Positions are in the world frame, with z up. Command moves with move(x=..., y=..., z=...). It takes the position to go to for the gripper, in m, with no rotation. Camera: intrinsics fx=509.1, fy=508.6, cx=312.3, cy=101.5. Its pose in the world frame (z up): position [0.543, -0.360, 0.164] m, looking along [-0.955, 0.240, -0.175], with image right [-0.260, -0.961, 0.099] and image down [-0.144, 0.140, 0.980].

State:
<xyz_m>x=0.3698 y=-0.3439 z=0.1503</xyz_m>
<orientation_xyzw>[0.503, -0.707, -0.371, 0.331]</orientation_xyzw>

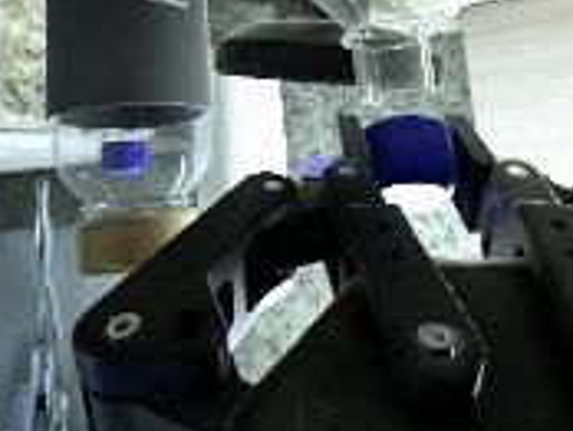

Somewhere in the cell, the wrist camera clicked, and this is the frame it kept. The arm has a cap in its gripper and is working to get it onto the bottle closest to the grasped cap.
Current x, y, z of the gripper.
x=0.3698 y=-0.3439 z=0.1503
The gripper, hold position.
move(x=0.3698, y=-0.3439, z=0.1503)
